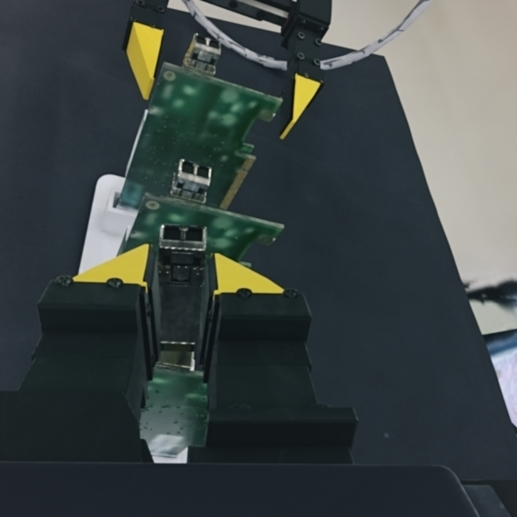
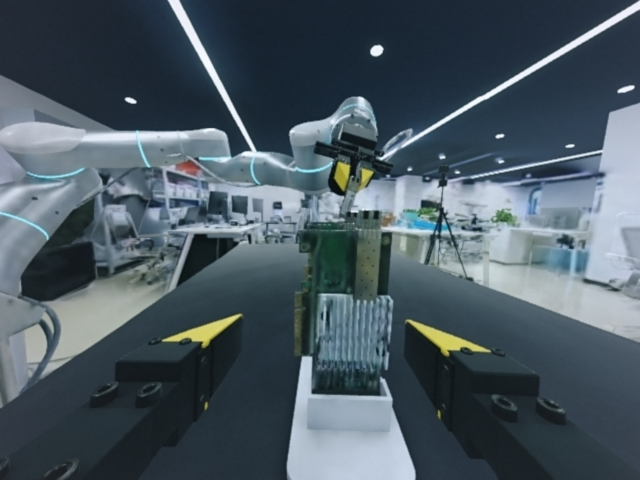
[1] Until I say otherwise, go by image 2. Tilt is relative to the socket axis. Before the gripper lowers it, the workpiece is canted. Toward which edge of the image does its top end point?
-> Right
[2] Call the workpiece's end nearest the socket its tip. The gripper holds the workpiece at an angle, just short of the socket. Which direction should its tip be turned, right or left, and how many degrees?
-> Right, 16 degrees
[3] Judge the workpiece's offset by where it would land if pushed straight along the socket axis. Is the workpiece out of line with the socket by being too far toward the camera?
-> No
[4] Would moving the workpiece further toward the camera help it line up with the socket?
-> Yes
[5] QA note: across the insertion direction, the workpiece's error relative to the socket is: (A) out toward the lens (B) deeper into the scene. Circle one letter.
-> B
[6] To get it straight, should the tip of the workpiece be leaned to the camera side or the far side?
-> Lean it 13° to the camera side.
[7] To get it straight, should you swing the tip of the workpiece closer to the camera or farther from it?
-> closer
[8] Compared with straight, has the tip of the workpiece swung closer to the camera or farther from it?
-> farther
